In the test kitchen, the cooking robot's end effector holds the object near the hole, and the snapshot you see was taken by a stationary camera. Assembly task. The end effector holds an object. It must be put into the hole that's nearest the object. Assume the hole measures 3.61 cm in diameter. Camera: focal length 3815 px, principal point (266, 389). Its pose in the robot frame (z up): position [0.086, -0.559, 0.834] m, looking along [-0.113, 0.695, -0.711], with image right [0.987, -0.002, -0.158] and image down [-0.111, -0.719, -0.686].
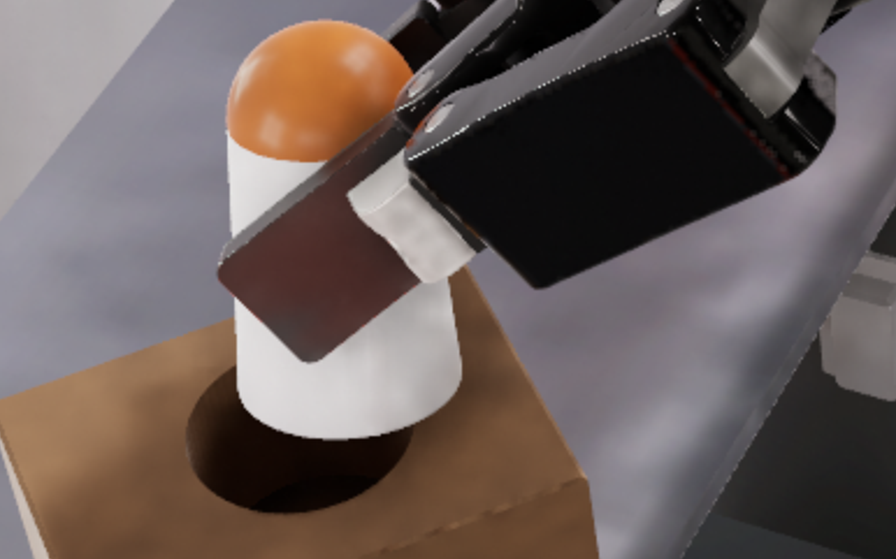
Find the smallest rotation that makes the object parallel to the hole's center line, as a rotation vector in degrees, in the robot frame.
[15, -3, 0]
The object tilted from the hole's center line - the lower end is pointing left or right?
Left
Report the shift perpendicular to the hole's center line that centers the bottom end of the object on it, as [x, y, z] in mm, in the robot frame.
[-8.7, -3.6, 0.0]
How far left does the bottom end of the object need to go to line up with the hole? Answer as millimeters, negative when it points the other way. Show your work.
Lower end at (350, 382), hole at (299, 426)
Gap along the axis ≈ 4.9 mm
Pushed straight in, it lands at (354, 403)
Its miss has a component of 58.6 px right
Scale that way ≈ 6.44 px/mm
Offset = 58.6 / 6.44 = 9.1 mm
Answer: 9.1
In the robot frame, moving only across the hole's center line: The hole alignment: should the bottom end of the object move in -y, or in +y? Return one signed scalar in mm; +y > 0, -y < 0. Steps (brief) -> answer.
Move right ≈ -9.1 mm, along [0.99, 0.14, 0.00]
Move away from the camera ≈ -2.3 mm, along [-0.14, 0.99, 0.00]
y: -9.1 × 0.14 + -2.3 × 0.99 = -3.6 mm
Answer: -3.6
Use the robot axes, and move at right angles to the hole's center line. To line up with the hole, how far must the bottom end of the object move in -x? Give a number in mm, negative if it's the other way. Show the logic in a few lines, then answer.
Move right ≈ -9.1 mm, along [0.99, 0.14, 0.00]
Move away from the camera ≈ -2.3 mm, along [-0.14, 0.99, 0.00]
x: -9.1 × 0.99 + -2.3 × -0.14 = -8.7 mm
Answer: 8.7
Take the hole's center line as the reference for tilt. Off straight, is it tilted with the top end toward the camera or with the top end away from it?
Top away
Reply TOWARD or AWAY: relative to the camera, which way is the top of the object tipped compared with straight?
AWAY
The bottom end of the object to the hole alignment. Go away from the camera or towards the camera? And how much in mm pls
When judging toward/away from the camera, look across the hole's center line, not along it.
Towards, 2.3 mm
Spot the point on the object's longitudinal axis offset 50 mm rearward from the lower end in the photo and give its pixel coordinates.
(322, 92)
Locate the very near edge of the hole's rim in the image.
(317, 510)
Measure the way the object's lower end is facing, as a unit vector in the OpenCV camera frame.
[0.09, 0.86, 0.51]
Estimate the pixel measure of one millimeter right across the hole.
6.4
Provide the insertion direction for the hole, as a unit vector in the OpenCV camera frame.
[0.16, 0.69, 0.71]
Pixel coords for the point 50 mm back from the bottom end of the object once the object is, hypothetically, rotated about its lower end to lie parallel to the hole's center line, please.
(301, 145)
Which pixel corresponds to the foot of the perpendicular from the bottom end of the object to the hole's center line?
(294, 405)
